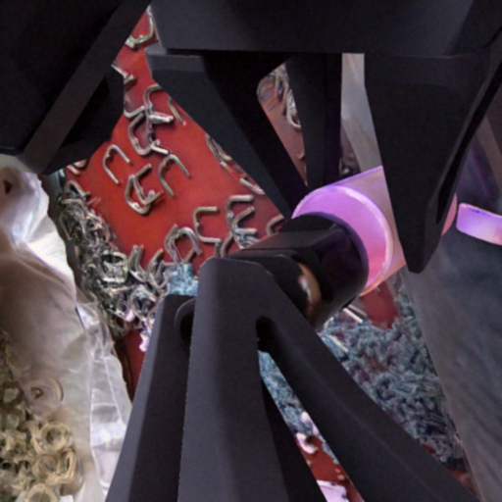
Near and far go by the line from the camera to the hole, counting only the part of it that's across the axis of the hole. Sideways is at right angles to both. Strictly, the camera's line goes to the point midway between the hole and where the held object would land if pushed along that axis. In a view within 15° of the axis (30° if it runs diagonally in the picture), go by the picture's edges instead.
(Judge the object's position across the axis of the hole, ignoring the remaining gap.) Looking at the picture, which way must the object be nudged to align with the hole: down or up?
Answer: Up
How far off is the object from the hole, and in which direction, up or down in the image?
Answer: 2.1 mm down
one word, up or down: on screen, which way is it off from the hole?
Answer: down
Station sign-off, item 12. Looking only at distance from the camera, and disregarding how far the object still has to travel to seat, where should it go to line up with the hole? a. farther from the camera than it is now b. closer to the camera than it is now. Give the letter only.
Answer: b
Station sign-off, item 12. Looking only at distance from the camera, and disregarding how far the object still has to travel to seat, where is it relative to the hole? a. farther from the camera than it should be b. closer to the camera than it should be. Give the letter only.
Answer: a
